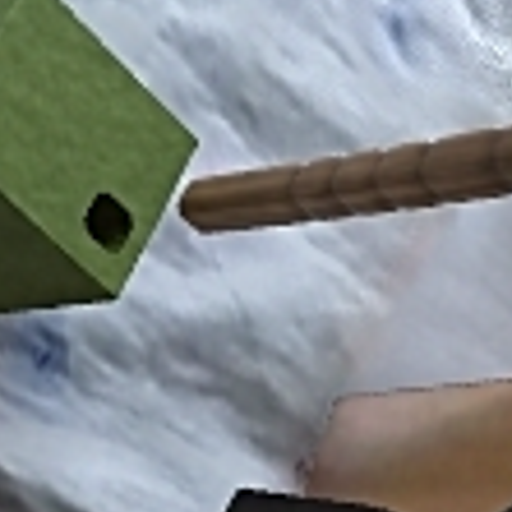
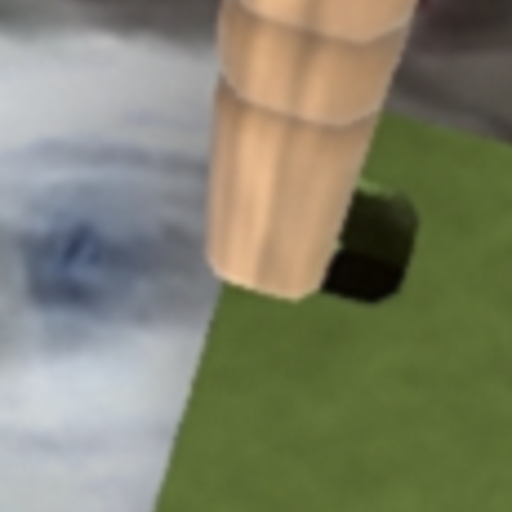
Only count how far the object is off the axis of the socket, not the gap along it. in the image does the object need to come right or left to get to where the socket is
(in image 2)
right

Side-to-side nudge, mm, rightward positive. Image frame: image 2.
4 mm

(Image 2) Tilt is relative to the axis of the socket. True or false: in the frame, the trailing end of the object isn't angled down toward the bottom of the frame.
True

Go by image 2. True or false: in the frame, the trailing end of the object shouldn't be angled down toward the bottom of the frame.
False

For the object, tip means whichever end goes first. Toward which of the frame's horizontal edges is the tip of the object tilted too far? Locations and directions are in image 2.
Toward the bottom edge

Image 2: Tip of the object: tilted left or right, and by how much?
Left by 7°

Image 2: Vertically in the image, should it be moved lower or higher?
Higher
